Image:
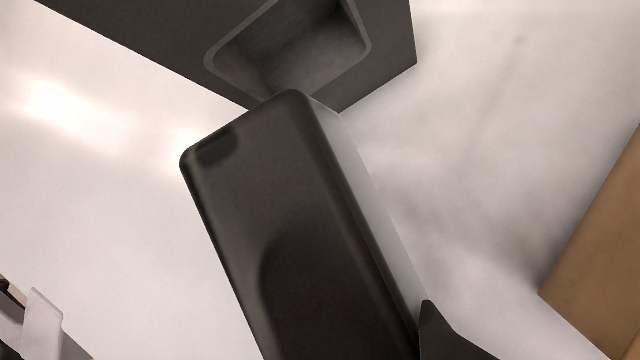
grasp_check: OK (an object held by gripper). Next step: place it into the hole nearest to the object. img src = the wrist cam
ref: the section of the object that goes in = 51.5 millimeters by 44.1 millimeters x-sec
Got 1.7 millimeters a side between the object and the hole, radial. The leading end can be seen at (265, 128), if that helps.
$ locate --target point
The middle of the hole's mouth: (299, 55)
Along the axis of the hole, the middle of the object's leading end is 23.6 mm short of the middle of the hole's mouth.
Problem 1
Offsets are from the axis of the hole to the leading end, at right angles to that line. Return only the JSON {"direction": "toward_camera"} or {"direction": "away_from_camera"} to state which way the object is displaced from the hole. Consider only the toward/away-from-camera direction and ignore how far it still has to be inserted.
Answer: {"direction": "toward_camera"}
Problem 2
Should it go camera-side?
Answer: No.
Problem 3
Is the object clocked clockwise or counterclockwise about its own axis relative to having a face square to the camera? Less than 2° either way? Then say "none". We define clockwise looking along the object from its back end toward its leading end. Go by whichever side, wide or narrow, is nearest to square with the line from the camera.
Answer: Counterclockwise
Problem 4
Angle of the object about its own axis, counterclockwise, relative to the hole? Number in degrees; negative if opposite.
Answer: 0
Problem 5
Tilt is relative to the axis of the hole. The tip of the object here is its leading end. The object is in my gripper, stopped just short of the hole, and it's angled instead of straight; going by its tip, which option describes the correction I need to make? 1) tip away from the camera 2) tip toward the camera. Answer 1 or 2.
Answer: 1
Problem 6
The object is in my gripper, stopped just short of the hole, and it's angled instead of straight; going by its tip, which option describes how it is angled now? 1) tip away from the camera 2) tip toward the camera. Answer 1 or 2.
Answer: 2
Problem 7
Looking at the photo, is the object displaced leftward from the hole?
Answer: Yes
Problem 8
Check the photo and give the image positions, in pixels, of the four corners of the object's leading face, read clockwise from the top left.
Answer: (171, 154), (288, 79), (334, 109), (253, 156)
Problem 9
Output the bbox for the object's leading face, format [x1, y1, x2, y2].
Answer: [171, 79, 334, 156]
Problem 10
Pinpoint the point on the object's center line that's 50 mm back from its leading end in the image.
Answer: (329, 262)
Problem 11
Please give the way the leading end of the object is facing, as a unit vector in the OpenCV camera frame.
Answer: [-0.43, -0.90, 0.07]
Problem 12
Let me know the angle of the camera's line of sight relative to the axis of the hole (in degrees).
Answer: 55°
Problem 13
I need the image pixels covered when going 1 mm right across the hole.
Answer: 2.6
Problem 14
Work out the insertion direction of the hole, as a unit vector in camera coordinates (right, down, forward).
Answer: [-0.43, -0.87, 0.24]
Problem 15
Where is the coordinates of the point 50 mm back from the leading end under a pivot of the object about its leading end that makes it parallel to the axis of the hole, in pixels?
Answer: (330, 264)
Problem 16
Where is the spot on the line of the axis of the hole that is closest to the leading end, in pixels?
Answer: (327, 106)
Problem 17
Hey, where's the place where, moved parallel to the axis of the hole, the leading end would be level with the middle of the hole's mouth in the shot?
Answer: (240, 74)
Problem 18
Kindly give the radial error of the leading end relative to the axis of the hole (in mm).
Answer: 23.8 mm
